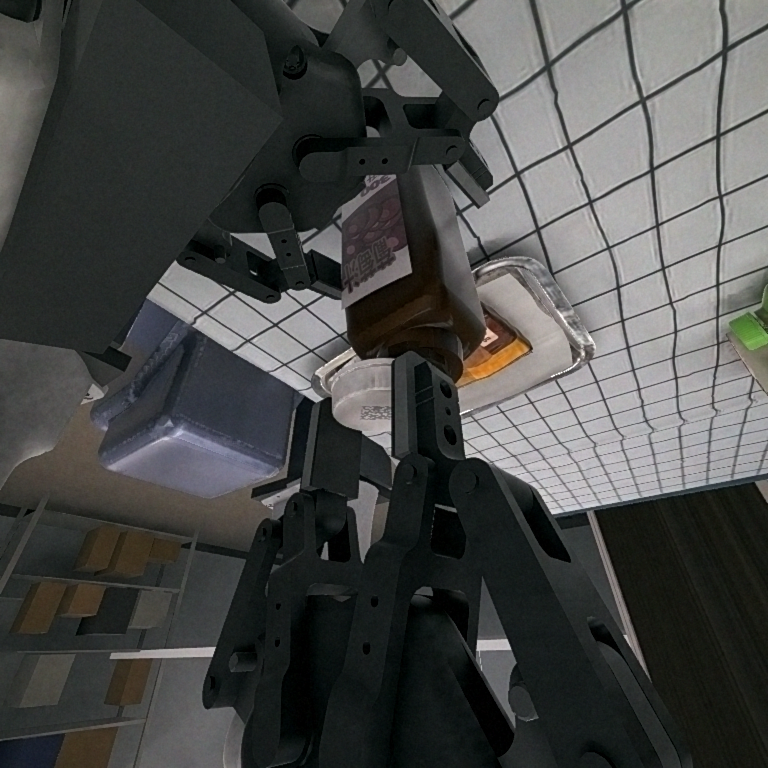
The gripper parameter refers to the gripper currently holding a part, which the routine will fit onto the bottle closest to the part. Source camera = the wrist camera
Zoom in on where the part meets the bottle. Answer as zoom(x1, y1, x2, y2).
zoom(250, 270, 480, 500)
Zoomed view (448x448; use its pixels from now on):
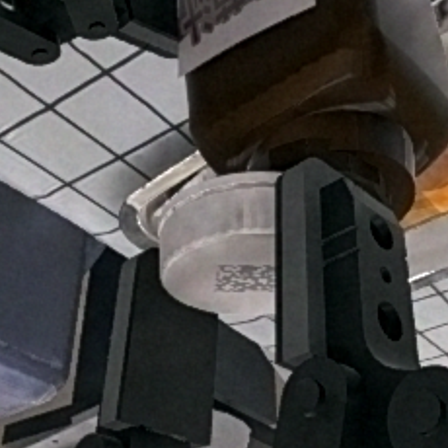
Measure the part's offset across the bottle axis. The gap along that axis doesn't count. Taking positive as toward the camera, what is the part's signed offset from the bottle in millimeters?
+12.4 mm
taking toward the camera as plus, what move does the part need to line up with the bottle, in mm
-12.4 mm
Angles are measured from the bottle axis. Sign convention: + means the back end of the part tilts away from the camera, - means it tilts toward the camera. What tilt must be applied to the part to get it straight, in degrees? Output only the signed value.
-6.1
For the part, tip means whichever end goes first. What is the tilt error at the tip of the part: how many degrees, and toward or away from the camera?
6.1° toward the camera
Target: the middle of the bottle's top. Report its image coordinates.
(317, 215)
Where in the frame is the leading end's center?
(254, 223)
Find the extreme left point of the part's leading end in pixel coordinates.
(160, 230)
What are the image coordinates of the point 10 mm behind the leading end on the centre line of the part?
(256, 267)
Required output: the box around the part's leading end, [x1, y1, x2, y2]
[159, 170, 348, 264]
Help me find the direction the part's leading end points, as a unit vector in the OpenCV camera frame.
[-0.05, -0.87, 0.49]
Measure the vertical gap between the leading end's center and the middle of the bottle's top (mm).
10.1 mm
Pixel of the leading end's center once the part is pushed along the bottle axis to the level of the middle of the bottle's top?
(253, 184)
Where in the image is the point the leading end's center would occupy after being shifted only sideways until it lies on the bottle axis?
(320, 252)
